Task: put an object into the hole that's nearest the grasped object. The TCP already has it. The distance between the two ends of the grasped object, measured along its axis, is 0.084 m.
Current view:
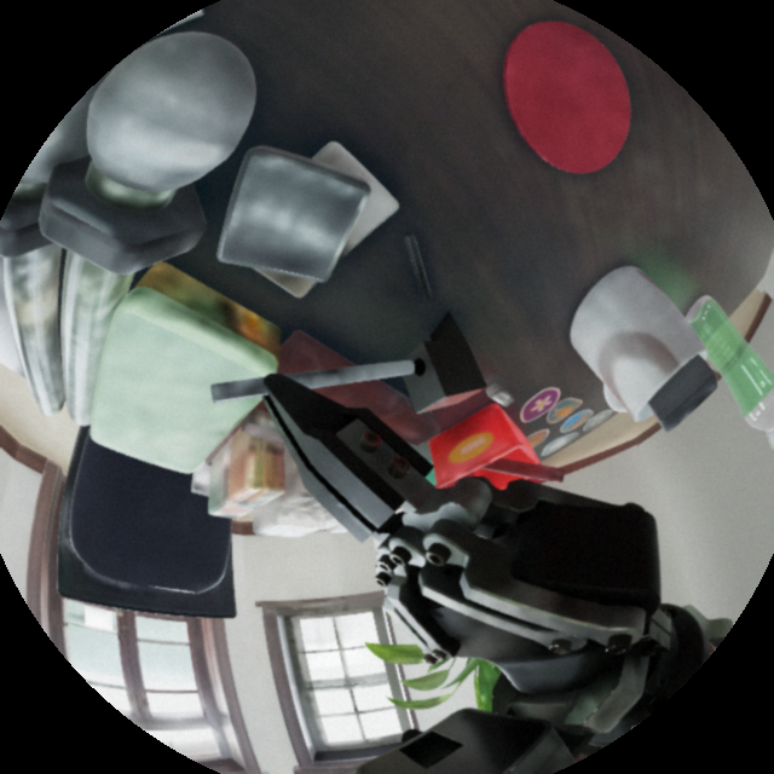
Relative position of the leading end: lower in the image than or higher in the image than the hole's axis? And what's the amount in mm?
0 mm

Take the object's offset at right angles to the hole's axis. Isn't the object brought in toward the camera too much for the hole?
Yes
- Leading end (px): [411, 367]
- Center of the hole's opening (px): [419, 366]
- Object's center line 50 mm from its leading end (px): [305, 380]
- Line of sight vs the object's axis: 50°
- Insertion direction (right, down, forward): [0.81, -0.13, 0.57]
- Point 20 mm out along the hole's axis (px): [385, 371]
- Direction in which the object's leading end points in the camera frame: [0.81, -0.13, 0.58]
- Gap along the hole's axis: 8 mm
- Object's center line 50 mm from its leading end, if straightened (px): [305, 380]
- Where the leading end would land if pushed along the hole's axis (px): [424, 365]
